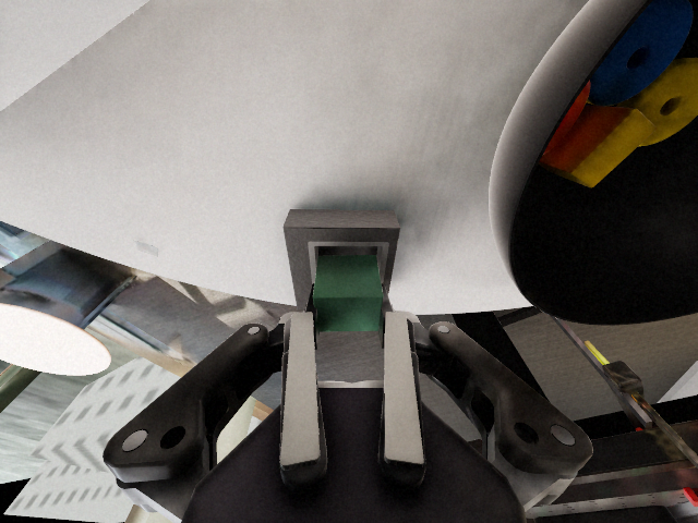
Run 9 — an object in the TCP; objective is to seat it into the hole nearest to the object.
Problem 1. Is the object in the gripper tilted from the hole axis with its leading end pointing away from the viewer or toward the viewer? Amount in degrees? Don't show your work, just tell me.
toward, 1 degree
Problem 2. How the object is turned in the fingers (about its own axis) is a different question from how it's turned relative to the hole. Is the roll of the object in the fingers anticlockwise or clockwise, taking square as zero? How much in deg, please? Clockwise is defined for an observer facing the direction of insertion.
anticlockwise, 1 degree
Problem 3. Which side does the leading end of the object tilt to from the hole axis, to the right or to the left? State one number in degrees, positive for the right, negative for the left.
0
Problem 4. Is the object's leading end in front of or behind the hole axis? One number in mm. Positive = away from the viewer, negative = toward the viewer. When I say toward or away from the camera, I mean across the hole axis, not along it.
+2.9
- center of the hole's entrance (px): (348, 268)
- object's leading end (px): (347, 272)
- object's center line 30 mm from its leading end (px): (348, 307)
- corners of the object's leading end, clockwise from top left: (317, 255), (376, 254), (373, 288), (321, 289)
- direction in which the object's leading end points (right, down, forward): [-0.02, -0.64, 0.77]
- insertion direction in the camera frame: [-0.02, -0.62, 0.78]
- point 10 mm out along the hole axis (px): (348, 278)
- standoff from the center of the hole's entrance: 0.9 mm
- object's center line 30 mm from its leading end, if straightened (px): (348, 307)
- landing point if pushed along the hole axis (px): (347, 271)
